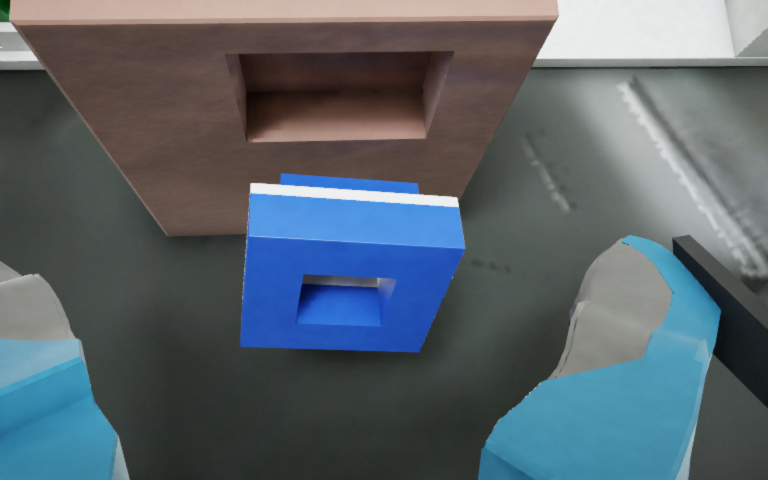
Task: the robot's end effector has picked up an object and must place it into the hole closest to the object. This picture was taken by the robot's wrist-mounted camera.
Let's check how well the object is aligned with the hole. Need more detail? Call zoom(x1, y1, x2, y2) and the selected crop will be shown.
zoom(70, 0, 460, 390)
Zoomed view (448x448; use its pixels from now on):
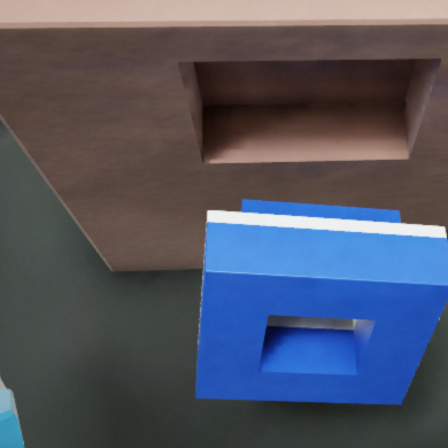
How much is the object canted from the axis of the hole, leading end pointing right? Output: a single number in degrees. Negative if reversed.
0
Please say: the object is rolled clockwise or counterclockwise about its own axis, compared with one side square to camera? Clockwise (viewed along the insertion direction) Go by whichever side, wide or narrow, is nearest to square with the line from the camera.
Clockwise
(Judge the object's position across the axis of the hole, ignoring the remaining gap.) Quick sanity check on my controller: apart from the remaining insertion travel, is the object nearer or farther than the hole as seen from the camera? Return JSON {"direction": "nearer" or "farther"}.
{"direction": "farther"}
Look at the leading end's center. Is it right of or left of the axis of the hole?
Left
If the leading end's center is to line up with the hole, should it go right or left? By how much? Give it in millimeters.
Right, 0.7 mm
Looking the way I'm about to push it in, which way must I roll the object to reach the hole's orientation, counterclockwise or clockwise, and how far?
Counterclockwise, 7°.
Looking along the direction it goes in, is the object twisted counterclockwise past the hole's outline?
No.
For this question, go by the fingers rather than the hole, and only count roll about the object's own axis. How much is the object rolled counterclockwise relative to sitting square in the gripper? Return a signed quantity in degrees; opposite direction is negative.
-9
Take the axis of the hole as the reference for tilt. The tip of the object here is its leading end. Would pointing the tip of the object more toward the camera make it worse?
No
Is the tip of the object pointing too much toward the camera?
No
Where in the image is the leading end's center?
[311, 253]
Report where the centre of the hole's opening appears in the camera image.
[309, 117]
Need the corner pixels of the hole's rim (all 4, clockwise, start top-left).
[177, 61], [441, 58], [409, 159], [203, 163]
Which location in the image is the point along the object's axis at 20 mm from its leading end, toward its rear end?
[314, 333]
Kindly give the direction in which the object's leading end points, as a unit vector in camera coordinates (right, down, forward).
[-0.06, -0.80, 0.60]
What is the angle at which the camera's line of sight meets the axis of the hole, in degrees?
65°
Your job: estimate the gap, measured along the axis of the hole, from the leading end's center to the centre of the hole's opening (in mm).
22.0 mm
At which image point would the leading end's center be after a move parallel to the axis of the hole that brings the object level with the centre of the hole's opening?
[307, 154]
